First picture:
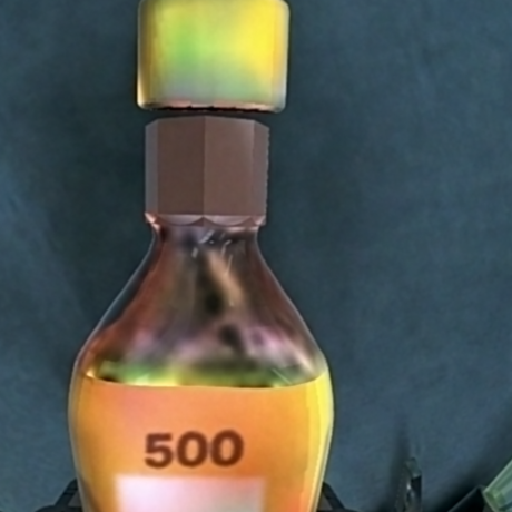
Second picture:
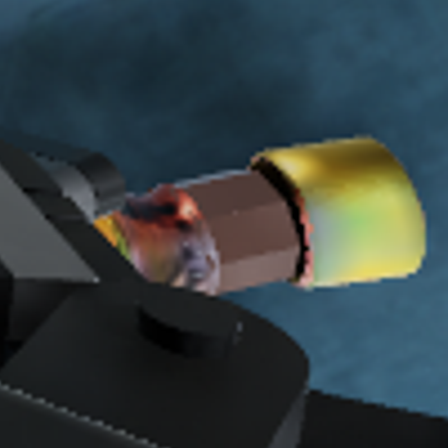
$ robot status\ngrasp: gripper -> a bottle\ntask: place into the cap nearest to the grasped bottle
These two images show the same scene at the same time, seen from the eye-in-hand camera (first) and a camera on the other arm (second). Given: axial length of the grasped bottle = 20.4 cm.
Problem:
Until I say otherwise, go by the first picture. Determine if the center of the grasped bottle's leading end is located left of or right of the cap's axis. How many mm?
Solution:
left, 0.9 mm

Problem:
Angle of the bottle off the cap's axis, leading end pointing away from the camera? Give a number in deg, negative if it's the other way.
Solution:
8

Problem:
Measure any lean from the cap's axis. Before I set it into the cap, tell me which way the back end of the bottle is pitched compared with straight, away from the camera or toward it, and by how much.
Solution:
Toward the camera by 8°

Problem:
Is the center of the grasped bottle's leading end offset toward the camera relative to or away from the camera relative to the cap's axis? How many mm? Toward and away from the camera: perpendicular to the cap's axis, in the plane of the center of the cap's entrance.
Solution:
toward, 1.8 mm

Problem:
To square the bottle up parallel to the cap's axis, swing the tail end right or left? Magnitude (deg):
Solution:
0°

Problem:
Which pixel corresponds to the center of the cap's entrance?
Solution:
(211, 108)

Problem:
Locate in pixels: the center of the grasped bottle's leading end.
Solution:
(207, 125)

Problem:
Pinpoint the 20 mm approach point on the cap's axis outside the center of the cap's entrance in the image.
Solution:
(209, 190)

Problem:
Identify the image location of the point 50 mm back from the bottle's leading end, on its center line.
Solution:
(203, 331)

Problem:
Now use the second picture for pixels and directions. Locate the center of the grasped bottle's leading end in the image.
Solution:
(263, 222)

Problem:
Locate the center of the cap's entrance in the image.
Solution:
(276, 220)

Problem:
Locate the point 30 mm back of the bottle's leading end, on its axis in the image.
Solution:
(147, 248)

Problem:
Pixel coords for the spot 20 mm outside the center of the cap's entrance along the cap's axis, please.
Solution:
(193, 231)

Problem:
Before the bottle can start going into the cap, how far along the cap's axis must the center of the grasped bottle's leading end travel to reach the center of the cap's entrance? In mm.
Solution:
4.0 mm

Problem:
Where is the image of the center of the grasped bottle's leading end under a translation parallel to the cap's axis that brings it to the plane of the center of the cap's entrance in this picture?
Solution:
(279, 220)

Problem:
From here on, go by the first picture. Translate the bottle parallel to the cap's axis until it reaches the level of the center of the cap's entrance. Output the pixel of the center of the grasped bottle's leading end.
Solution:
(207, 108)

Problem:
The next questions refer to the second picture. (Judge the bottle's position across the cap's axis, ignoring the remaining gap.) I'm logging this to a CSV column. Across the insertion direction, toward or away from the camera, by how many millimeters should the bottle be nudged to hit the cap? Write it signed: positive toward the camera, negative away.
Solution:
-2.0

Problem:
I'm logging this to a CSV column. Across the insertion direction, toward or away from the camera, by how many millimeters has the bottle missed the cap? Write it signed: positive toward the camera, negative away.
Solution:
2.0
